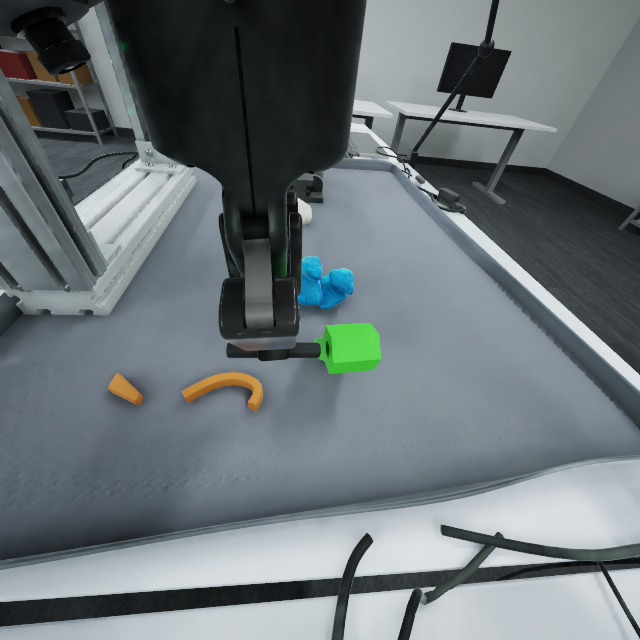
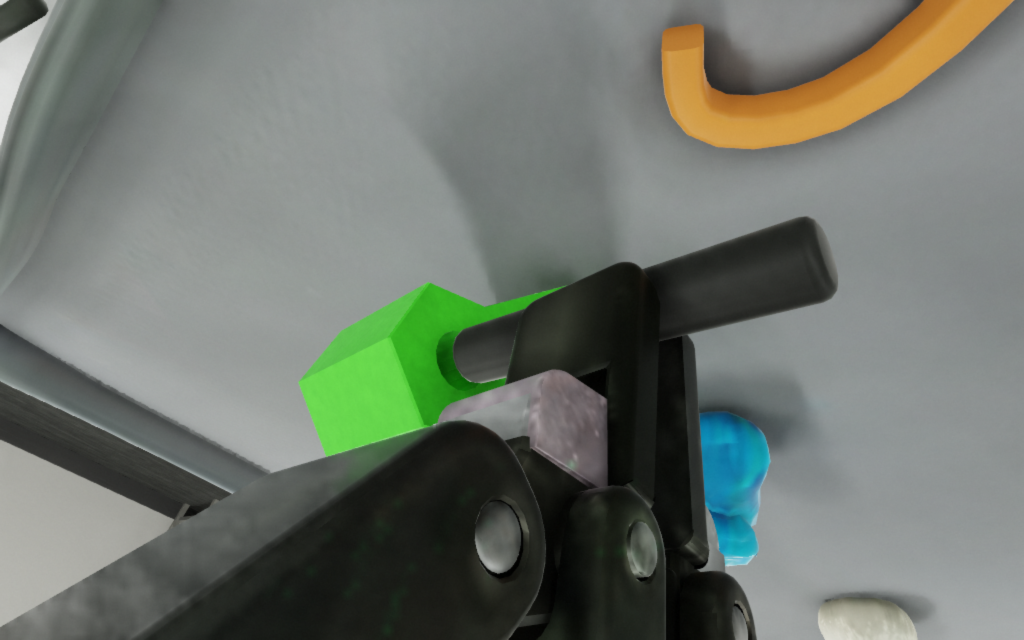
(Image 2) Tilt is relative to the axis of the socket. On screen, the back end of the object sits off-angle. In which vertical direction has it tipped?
Down
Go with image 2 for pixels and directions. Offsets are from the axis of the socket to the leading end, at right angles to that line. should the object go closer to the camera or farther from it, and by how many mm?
farther from the camera, 4.2 mm
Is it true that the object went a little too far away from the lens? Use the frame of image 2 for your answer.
No
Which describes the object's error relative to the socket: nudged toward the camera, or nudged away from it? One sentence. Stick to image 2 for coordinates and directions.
It's nudged toward the camera.
